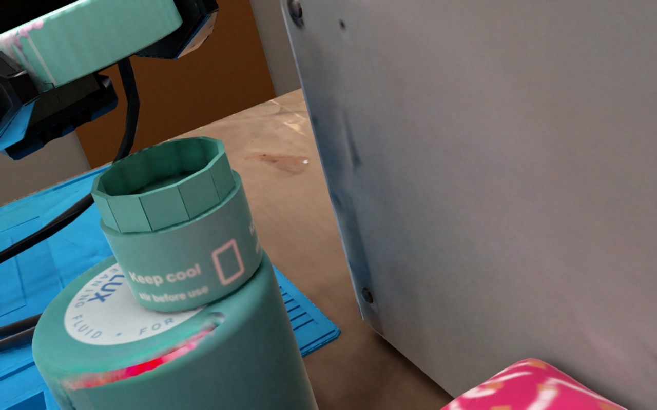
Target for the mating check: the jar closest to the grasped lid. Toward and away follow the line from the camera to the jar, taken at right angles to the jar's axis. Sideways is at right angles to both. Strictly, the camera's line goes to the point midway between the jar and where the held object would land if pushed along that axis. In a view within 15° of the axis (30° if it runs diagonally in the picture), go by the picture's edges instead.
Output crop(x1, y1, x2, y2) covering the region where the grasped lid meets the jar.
crop(0, 0, 330, 330)
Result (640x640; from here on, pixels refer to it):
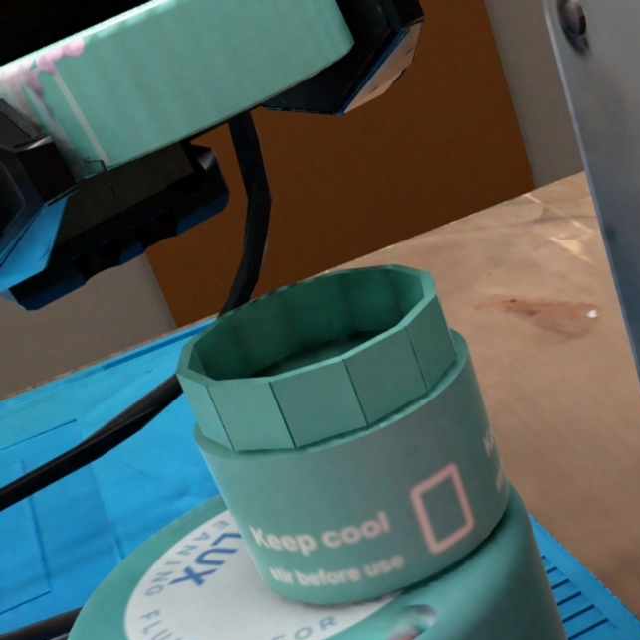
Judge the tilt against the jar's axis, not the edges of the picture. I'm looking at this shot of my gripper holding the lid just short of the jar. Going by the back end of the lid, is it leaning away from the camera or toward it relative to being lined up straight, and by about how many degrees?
Away from the camera, 4.5°
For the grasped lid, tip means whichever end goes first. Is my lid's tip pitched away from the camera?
No.
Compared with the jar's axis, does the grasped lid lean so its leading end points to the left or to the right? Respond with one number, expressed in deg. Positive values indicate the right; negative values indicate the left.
7.0
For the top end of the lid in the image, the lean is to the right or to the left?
left
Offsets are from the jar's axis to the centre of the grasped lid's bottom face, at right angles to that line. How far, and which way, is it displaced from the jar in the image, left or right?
3.0 mm left
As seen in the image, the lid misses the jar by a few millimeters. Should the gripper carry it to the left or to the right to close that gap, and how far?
To the right, 3.0 mm
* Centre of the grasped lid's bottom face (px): (198, 113)
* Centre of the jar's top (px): (307, 320)
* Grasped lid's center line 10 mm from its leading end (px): (151, 26)
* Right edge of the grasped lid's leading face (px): (355, 42)
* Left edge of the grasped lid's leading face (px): (34, 187)
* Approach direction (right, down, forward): [0.23, 0.87, 0.45]
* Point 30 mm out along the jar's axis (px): (214, 78)
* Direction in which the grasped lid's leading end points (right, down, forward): [0.36, 0.84, 0.40]
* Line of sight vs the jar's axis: 70.9°
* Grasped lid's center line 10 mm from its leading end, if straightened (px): (162, 23)
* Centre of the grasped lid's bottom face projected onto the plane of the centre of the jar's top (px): (283, 331)
